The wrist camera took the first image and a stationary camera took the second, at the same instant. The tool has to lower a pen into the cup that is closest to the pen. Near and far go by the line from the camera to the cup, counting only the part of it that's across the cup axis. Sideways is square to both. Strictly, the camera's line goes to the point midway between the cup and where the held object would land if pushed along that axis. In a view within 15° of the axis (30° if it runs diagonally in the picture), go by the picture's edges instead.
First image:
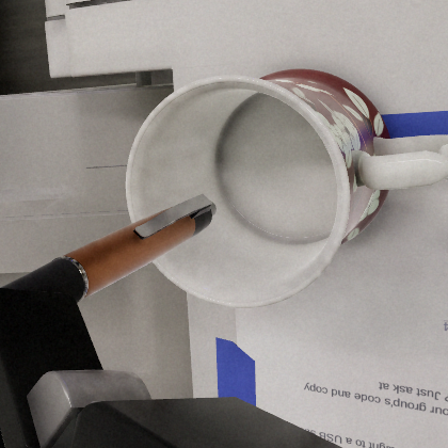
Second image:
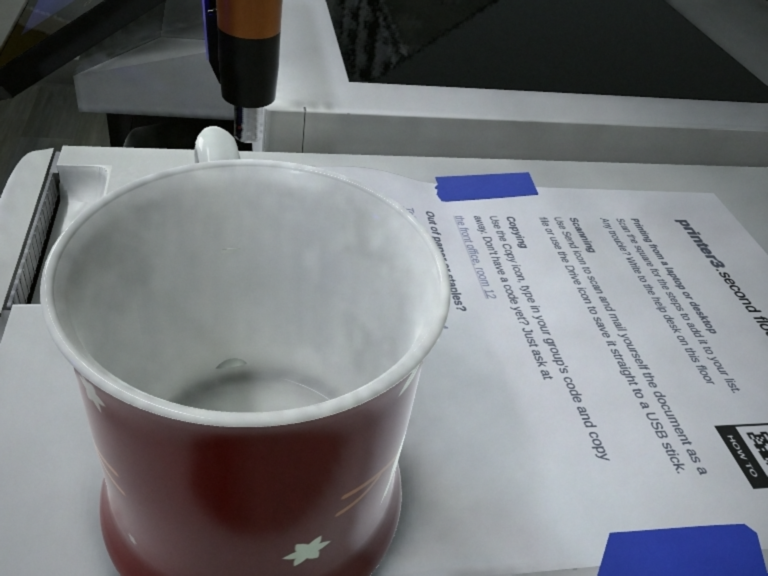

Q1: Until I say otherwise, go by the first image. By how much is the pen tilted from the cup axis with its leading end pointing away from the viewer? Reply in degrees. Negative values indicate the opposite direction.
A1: 0

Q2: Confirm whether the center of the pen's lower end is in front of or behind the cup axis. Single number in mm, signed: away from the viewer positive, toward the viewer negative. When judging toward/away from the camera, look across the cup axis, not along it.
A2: -5

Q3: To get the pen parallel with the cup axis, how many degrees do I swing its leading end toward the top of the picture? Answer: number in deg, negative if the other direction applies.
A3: 0
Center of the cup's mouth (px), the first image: (227, 194)
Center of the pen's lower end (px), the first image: (209, 208)
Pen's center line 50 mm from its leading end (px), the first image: (138, 244)
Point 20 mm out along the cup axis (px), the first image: (207, 205)
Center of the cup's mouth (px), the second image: (253, 264)
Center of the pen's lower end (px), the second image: (248, 136)
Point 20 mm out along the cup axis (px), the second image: (254, 193)
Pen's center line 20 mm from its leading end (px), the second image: (249, 45)
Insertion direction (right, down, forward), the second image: [-0.14, 0.74, 0.65]
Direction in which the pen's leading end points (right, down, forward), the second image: [-0.13, 0.74, 0.66]
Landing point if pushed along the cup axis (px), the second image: (247, 250)
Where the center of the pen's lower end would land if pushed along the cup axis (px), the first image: (240, 191)
